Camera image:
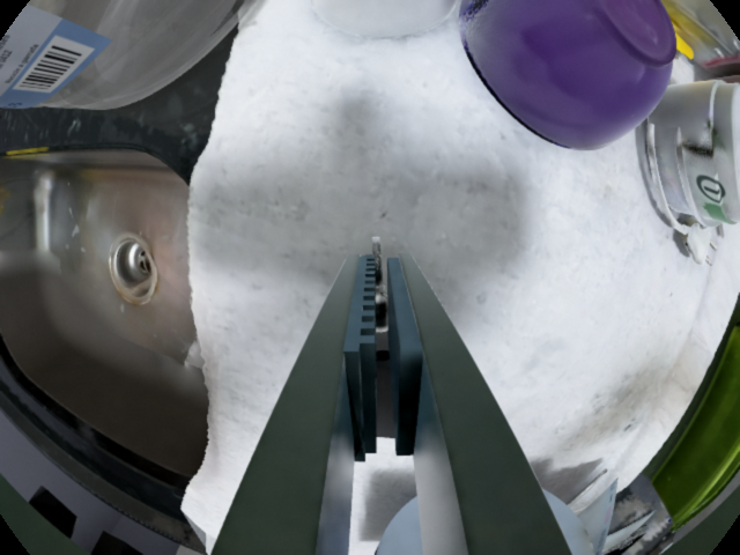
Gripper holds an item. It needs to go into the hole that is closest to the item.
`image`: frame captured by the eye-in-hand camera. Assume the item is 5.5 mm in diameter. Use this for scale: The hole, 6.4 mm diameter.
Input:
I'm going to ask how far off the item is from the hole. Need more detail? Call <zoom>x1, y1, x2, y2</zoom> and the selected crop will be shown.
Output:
<zoom>300, 190, 510, 400</zoom>
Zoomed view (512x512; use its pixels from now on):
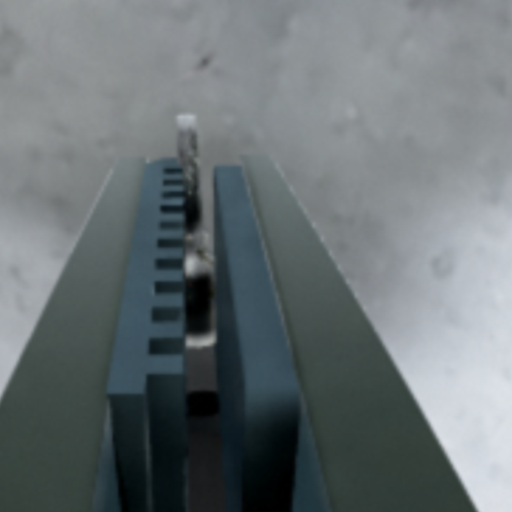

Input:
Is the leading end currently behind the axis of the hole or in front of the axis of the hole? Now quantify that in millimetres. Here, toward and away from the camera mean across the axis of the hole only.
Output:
behind, 2 mm

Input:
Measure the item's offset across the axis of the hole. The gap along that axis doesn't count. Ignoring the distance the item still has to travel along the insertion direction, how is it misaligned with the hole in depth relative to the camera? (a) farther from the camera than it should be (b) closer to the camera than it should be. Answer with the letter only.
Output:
a

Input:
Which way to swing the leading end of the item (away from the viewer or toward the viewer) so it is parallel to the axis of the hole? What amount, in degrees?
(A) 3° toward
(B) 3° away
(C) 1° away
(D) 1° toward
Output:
A

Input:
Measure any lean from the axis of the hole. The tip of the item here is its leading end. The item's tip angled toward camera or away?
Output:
away

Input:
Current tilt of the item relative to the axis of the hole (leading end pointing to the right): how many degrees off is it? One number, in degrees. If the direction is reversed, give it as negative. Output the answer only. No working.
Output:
0

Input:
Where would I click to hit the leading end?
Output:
(197, 341)

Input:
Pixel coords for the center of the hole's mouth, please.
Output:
(201, 403)

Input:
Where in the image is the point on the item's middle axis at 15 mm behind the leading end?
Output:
(191, 220)

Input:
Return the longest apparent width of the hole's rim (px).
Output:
55 px

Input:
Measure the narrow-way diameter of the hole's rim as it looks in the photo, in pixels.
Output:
27 px

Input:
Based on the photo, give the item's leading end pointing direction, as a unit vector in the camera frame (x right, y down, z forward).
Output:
[0.05, 0.95, 0.30]

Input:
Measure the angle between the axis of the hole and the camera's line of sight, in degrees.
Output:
60°

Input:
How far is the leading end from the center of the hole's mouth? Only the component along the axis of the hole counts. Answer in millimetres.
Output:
7 mm

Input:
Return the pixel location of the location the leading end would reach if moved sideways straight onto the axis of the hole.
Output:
(198, 348)

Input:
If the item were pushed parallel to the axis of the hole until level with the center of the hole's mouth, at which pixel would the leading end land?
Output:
(199, 395)

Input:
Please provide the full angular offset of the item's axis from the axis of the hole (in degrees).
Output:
3°
